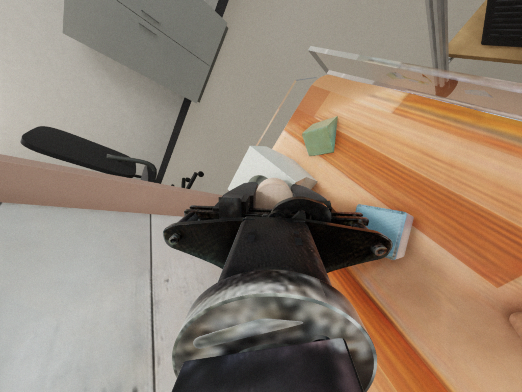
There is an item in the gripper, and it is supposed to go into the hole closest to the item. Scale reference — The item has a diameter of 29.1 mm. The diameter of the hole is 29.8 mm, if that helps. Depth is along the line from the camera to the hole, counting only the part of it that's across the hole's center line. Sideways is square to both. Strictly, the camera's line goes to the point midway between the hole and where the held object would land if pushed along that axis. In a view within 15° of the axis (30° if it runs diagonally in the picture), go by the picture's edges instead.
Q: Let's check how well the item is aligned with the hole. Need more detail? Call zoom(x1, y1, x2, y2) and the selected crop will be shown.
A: zoom(220, 140, 340, 260)
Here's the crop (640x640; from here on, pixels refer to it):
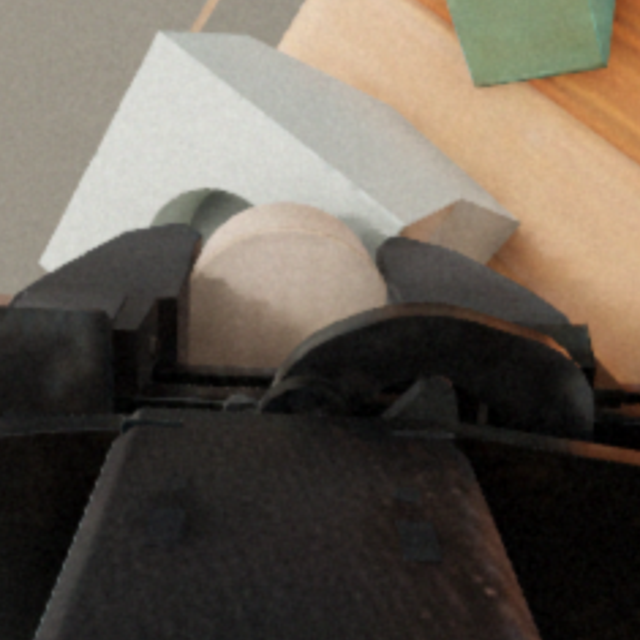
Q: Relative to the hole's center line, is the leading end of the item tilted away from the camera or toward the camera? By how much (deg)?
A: Away, 24°
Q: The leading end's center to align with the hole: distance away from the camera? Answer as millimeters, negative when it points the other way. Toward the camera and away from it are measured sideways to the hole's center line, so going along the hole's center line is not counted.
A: 16.0
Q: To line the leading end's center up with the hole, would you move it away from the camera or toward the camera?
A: Away
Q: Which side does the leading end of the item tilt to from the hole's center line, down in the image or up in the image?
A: Up
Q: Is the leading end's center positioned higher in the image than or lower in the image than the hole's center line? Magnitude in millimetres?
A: Lower, 8.0 mm
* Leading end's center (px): (283, 293)
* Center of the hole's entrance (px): (212, 273)
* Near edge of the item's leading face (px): (365, 249)
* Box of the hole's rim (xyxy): [141, 188, 289, 354]
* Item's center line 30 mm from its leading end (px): (284, 341)
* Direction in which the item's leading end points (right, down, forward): [0.06, -0.21, 0.98]
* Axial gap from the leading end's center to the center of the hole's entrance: 9.1 mm
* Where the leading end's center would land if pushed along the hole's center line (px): (306, 281)
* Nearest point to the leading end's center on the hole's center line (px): (185, 283)
